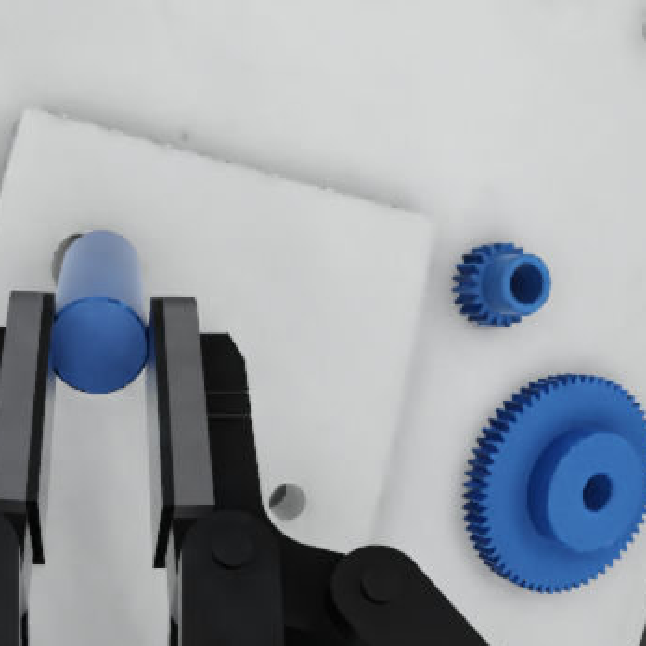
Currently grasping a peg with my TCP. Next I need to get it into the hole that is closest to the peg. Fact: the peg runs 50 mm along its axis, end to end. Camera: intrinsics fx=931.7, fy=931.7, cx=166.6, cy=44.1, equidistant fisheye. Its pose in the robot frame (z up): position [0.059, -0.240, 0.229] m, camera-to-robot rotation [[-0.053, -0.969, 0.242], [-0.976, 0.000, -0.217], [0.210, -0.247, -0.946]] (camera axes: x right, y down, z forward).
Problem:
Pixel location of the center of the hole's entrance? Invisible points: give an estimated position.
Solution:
[89, 268]
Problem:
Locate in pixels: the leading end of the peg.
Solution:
[101, 267]
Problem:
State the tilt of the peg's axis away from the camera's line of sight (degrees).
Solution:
14°
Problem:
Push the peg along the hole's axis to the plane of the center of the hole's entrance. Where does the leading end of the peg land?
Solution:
[90, 269]
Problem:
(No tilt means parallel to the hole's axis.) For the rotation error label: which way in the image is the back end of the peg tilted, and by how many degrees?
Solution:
Left, 8°
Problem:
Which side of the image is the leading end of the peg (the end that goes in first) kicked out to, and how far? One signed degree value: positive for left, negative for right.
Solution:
-8°
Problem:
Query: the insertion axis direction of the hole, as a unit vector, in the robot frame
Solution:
[0.00, 0.00, -1.00]
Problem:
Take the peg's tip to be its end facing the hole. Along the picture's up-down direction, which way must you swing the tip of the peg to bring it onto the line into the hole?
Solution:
Downward
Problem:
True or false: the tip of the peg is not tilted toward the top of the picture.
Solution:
False
